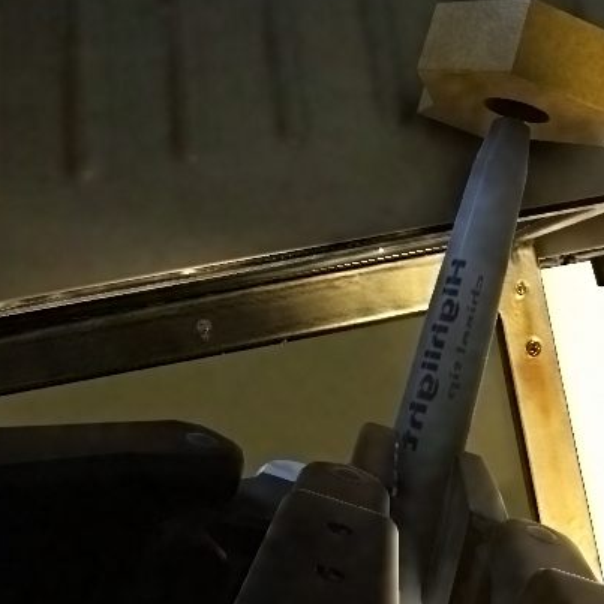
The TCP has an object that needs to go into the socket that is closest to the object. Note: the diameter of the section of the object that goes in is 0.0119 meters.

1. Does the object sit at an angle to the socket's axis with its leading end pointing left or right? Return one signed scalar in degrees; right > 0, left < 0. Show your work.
Leading end at (511, 125)
50 mm back along its center line: (455, 340)
If it were straight, that would be at (454, 343)
The difference has a component of 0.2 px right
At about 4.84 px/mm, that's 0.2 / 4.84 = 0.0 mm
Its tail end leans asin(0.0 / 50) = 0° that way
=> 0

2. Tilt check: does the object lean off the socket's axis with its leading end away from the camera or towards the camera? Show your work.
If it were straight, the object would be seen about 76° from end-on
It's seen about 63° from end-on
Its tail end leans 76 - 63 = 13° towards the camera, so its leading end points away from the camera
=> Away

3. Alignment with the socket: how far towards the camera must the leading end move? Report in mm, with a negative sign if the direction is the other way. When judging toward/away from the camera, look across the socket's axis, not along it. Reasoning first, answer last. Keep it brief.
Leading end at (511, 125), socket at (516, 110)
Gap along the axis ≈ 3.2 mm
Pushed straight in, it lands at (514, 113)
Its miss has a component of 2.8 px away from the camera
Scale that way ≈ 1.15 px/mm
Offset = 2.8 / 1.15 = 2.4 mm
=> 2.4
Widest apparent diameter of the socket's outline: 69 px
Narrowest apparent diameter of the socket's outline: 19 px
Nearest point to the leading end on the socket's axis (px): (512, 123)
